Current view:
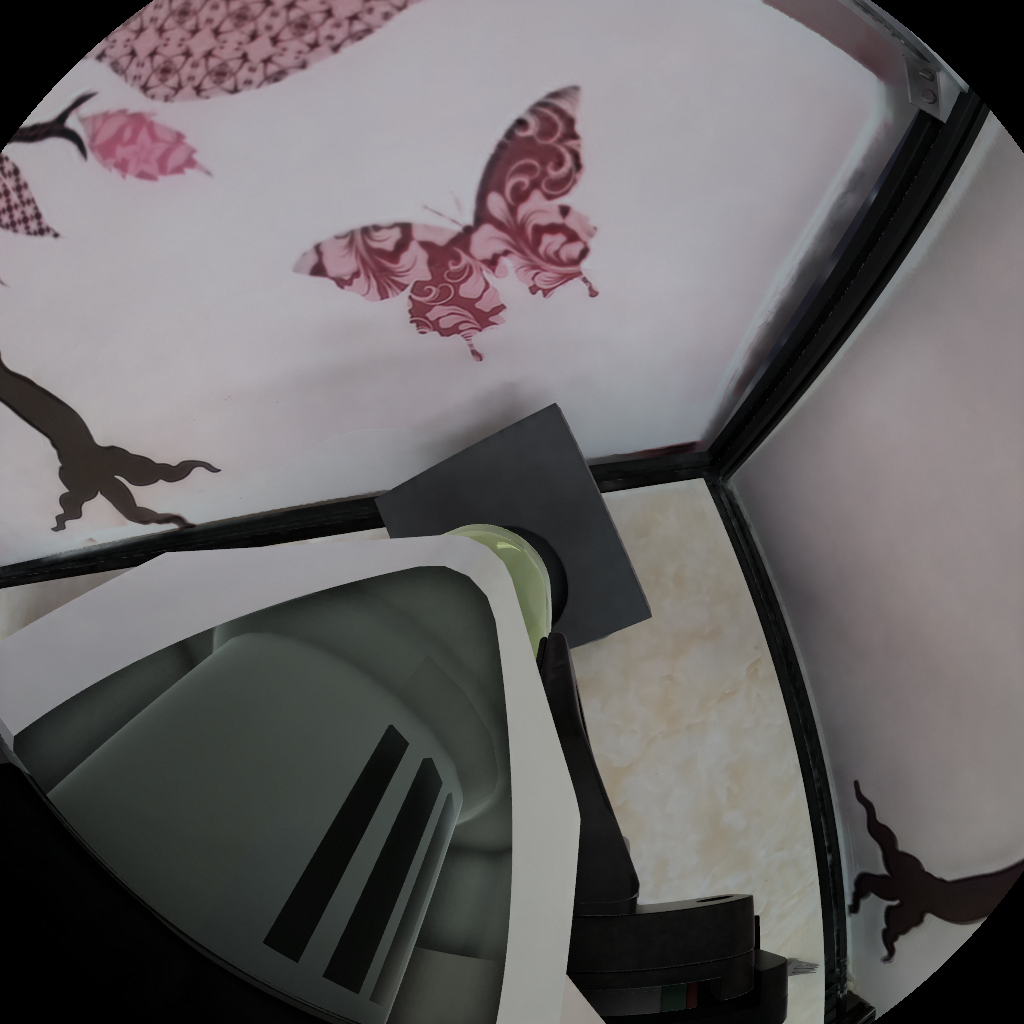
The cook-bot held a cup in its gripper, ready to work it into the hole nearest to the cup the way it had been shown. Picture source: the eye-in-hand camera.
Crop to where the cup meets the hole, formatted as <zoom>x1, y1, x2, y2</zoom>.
<zoom>380, 430, 620, 670</zoom>
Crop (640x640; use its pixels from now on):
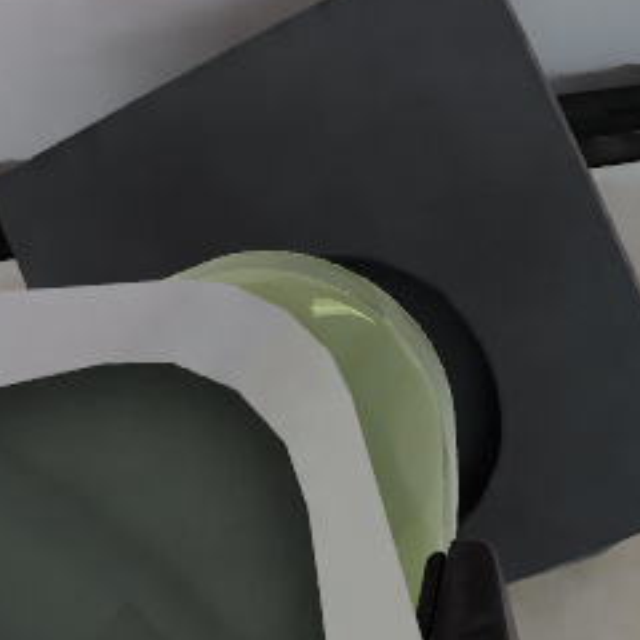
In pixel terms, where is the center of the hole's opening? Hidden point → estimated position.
[338, 417]
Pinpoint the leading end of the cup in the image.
[285, 411]
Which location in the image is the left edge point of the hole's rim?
[185, 406]
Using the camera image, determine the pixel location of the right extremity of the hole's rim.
[502, 426]
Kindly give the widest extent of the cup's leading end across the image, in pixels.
339
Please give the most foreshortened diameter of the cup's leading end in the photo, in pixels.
293
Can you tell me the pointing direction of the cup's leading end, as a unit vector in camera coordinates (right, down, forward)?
[0.22, -0.27, 0.94]
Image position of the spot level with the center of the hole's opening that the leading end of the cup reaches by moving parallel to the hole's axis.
[326, 381]
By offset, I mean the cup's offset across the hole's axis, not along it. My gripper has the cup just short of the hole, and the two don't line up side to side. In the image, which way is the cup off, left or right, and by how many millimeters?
Left, 2 mm
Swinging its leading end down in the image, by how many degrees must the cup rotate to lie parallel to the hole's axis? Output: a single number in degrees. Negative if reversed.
+12
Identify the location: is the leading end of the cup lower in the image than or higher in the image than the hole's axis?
Higher
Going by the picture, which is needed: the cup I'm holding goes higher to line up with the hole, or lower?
lower
